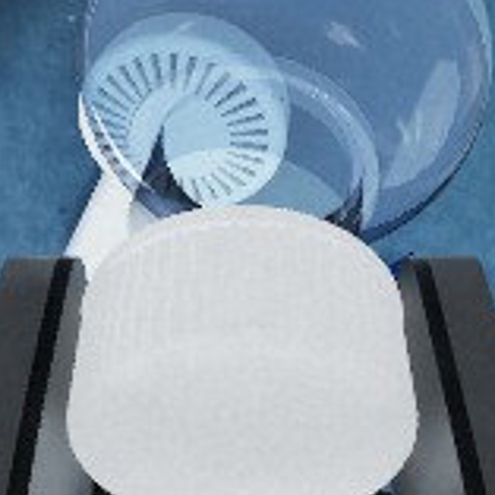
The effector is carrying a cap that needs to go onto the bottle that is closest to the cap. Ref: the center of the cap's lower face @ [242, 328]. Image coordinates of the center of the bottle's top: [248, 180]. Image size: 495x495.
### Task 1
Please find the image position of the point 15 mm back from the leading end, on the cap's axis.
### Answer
[242, 456]
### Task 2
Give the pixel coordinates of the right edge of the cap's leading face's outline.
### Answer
[394, 343]
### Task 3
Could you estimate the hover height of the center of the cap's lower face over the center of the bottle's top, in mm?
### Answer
22.7 mm
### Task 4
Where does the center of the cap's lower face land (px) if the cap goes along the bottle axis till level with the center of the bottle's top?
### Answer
[270, 185]
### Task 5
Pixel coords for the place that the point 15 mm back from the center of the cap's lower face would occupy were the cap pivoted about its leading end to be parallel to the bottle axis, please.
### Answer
[216, 456]
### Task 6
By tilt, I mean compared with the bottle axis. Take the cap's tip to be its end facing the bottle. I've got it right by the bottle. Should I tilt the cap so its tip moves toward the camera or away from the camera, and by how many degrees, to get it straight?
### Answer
Tip toward the camera, 3°
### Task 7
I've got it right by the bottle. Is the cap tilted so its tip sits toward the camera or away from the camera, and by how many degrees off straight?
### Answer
Tip away from the camera, 3°
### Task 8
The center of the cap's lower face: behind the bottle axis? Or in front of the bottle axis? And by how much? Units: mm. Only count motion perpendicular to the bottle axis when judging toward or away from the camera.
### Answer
behind, 0.1 mm
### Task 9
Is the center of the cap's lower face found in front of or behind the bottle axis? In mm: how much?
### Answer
behind, 0.1 mm
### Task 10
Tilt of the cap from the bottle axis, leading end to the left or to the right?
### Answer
left
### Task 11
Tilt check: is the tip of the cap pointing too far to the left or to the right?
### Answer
left
